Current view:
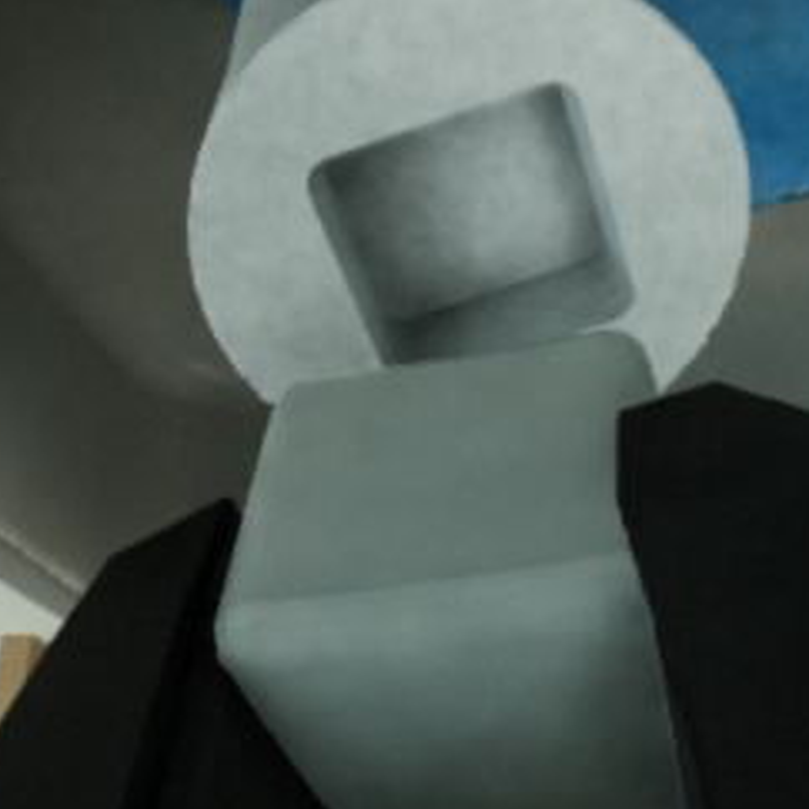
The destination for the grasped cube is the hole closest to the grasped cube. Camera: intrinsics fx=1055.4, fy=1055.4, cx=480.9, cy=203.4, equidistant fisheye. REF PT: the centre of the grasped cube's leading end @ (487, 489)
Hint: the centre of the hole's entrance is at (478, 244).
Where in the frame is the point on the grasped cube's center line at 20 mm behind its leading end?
(492, 707)
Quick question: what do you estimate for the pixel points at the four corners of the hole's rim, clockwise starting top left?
(297, 168), (572, 73), (641, 310), (395, 394)
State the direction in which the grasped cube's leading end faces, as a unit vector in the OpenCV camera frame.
[-0.01, -0.39, 0.92]
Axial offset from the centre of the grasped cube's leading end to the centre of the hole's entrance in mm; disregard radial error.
35 mm
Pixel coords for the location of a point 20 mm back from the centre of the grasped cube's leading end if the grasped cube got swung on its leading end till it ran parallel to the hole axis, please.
(534, 706)
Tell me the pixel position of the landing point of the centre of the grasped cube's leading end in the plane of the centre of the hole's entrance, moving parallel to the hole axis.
(440, 265)
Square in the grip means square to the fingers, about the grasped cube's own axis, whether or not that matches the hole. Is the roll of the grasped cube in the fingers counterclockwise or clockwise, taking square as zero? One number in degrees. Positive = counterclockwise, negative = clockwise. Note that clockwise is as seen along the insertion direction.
-7.7
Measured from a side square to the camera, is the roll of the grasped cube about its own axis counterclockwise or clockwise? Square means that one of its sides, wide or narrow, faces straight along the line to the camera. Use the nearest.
counterclockwise
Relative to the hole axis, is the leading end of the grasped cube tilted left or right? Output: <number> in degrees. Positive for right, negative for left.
6.5
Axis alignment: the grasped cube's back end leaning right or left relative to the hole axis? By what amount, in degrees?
left, 6.5°
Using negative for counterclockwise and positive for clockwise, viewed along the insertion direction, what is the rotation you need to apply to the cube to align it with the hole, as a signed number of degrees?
-6.4°
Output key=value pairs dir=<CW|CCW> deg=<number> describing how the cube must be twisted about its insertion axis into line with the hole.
dir=CCW deg=6.4
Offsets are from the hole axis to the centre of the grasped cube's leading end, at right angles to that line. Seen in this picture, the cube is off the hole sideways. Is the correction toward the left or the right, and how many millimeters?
Toward the right, 4 mm
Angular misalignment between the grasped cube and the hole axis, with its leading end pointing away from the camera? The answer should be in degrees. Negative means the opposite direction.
1.8
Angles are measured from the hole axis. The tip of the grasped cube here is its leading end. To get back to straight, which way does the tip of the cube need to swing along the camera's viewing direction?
Toward the camera
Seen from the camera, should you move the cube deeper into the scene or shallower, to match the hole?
Shallower
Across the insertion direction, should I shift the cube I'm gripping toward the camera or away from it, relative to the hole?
I should shift it toward the camera.
